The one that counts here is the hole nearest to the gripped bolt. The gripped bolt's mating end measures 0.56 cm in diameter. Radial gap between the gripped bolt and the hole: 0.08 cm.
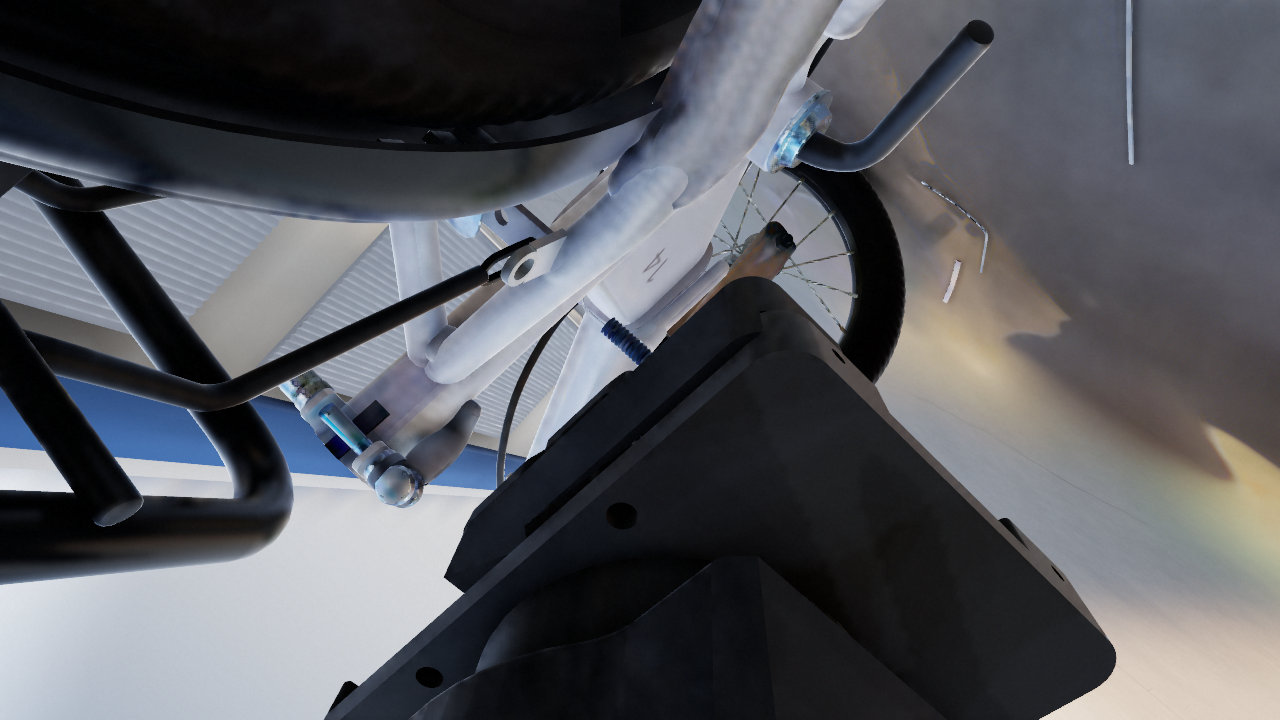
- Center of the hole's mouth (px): (524, 269)
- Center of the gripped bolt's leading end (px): (607, 325)
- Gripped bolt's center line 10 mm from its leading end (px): (634, 349)
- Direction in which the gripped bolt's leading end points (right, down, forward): [-0.73, -0.66, 0.18]
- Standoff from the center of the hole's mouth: 26 mm
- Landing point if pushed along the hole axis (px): (541, 264)
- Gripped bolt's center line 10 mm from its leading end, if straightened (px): (634, 349)
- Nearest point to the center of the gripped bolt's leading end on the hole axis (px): (591, 332)
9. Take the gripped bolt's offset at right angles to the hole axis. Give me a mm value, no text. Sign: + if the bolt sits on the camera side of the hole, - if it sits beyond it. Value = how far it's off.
-7
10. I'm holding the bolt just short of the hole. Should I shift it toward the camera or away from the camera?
I should shift it toward the camera.
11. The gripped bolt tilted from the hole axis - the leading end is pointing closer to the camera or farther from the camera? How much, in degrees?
Closer, 1 degree
